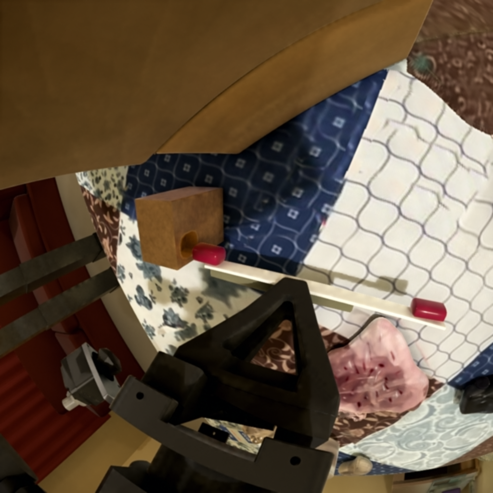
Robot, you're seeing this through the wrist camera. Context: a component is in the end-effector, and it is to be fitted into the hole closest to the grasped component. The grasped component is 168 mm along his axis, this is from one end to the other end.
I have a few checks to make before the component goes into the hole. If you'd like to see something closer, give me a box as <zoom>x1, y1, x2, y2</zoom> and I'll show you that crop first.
<zoom>150, 190, 280, 320</zoom>
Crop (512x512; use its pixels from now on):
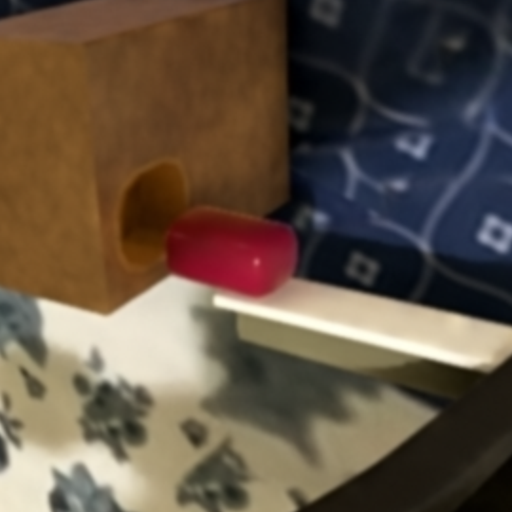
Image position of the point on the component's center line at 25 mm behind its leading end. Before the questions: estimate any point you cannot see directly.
[307, 271]
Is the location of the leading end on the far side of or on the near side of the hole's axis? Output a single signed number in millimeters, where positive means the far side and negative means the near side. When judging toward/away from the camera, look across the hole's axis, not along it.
4.3
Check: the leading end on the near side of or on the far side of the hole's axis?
Far side
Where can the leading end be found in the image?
[182, 238]
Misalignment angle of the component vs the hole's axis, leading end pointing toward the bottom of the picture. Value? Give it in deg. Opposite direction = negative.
-3
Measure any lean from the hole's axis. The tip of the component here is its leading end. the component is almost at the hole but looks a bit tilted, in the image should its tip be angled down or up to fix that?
its tip should be angled down.
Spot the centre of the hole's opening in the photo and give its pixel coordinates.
[153, 214]
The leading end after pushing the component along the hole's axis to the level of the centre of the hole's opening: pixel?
[164, 235]
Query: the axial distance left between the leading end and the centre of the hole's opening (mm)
4.1
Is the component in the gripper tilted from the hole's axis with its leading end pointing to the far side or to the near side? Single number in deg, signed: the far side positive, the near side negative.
-1
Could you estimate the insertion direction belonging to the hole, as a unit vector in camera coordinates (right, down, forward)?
[-0.91, -0.15, 0.37]
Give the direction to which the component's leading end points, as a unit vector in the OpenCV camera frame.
[-0.91, -0.21, 0.36]
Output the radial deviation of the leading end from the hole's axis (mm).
5.4
